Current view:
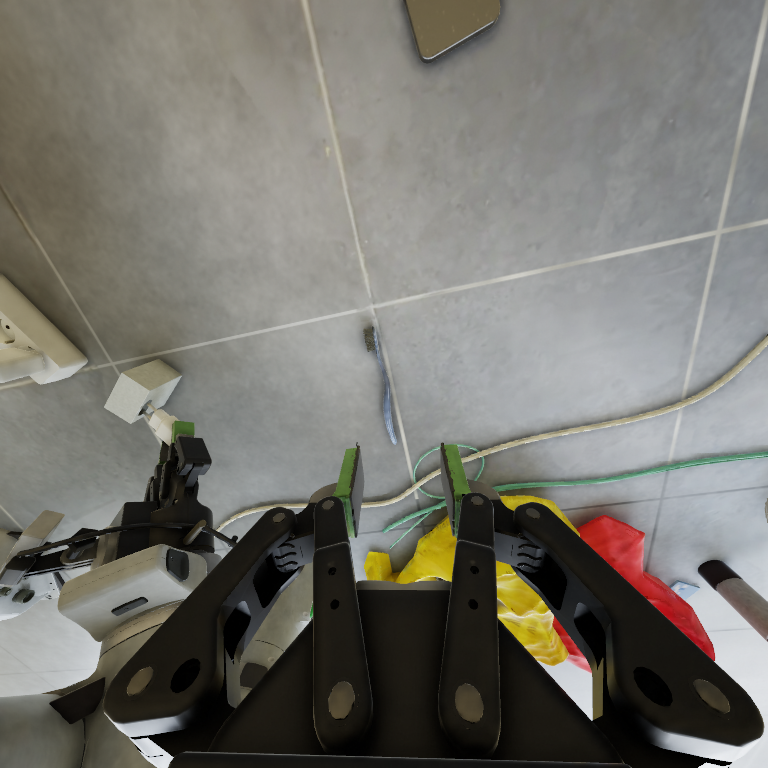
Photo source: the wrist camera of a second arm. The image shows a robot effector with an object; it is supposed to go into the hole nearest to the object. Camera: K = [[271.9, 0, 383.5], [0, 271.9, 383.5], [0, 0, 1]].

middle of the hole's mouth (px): (145, 407)
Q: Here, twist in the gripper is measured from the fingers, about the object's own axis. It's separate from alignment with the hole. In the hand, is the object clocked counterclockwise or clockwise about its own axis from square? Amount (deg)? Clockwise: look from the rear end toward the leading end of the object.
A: counterclockwise, 3 degrees
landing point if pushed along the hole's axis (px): (145, 407)
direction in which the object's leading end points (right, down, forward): [-0.74, -0.68, -0.03]
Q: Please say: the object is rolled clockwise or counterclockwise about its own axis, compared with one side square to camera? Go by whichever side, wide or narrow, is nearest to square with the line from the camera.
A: clockwise
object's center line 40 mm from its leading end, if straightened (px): (172, 424)
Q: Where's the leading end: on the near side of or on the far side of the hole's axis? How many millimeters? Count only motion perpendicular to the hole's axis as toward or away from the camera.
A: Unclear from this view: somewhere between 8.0 mm to the near side and 10.0 mm to the far side. I'd look again from closer, or from another side.
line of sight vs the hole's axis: 73 degrees
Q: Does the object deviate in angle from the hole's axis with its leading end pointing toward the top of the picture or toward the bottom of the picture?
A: up
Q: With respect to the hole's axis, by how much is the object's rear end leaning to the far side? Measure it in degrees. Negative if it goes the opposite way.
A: -8
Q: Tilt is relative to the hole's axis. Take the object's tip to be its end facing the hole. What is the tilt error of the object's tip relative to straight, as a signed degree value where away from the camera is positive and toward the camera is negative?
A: +8°
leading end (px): (145, 407)
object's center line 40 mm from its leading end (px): (167, 427)
